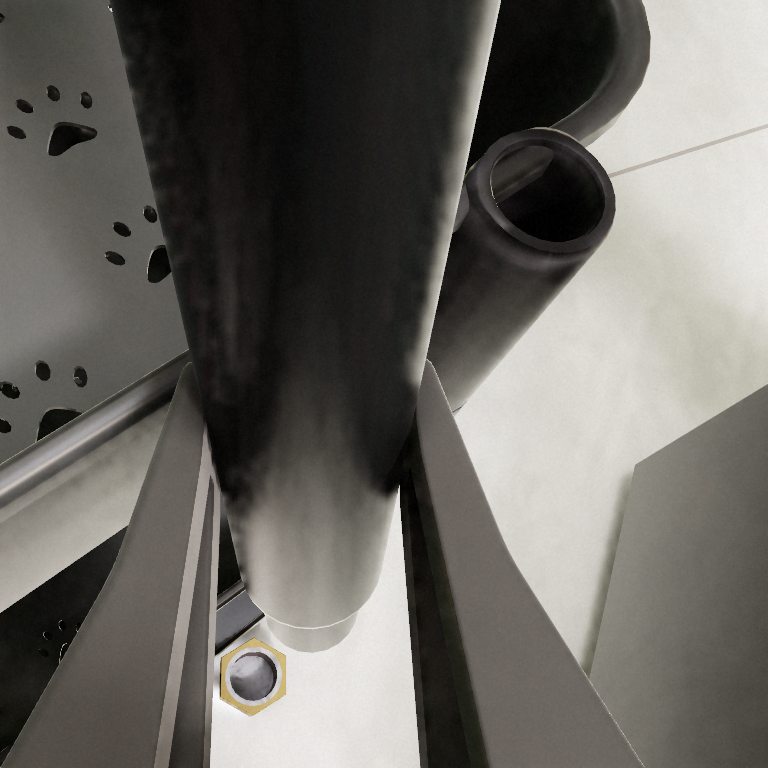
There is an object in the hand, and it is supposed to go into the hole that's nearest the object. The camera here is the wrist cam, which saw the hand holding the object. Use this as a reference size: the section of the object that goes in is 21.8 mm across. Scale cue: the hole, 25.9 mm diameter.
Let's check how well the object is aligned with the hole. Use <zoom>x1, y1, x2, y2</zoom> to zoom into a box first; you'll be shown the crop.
<zoom>160, 468, 460, 768</zoom>
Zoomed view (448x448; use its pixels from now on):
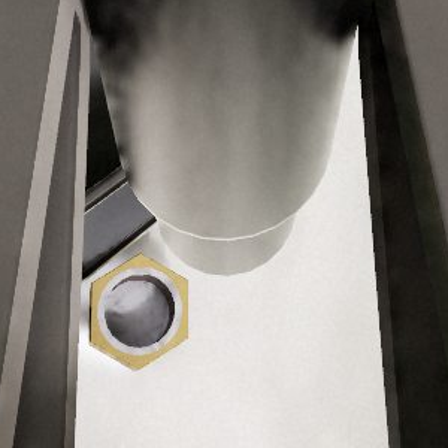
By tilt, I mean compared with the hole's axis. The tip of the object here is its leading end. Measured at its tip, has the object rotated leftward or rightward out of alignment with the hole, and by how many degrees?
Rightward, 7°
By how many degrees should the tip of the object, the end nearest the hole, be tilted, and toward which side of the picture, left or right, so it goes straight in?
7° to the left
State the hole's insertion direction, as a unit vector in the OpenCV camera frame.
[-0.19, 0.36, 0.92]
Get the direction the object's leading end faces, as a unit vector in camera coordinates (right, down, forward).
[-0.07, 0.50, 0.86]
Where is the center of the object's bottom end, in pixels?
(226, 206)
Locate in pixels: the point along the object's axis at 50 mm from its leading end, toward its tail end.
(225, 89)
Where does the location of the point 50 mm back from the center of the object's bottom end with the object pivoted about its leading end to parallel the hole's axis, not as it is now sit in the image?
(272, 154)
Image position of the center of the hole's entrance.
(139, 310)
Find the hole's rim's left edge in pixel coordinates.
(104, 310)
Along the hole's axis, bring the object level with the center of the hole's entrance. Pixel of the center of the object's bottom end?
(134, 310)
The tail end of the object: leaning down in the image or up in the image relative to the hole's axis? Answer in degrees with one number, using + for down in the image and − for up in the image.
-9
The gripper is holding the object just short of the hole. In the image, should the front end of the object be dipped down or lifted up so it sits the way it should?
up
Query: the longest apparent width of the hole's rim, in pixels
74 px
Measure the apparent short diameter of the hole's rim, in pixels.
69 px
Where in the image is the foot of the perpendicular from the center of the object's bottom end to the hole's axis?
(238, 207)
